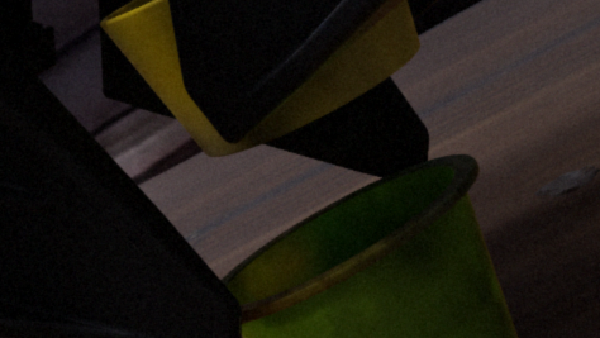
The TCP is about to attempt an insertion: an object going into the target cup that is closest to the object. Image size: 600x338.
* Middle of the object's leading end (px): (313, 98)
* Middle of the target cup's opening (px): (336, 232)
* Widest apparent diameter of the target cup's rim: 266 px
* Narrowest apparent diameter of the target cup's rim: 52 px
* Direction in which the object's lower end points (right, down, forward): [0.43, 0.84, 0.34]
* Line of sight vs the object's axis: 81 degrees
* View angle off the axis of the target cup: 79 degrees
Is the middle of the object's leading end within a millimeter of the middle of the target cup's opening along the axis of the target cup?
No
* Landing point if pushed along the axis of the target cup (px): (374, 206)
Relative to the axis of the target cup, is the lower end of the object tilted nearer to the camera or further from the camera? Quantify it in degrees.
Further, 3 degrees
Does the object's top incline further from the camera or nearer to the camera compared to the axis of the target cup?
Nearer
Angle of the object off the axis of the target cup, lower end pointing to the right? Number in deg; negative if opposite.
-1
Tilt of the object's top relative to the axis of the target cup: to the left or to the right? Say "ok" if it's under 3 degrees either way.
ok
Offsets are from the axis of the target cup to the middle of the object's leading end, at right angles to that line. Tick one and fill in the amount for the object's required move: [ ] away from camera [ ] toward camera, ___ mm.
Toward camera, 3.0 mm
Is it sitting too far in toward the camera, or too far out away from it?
Too far out away from it
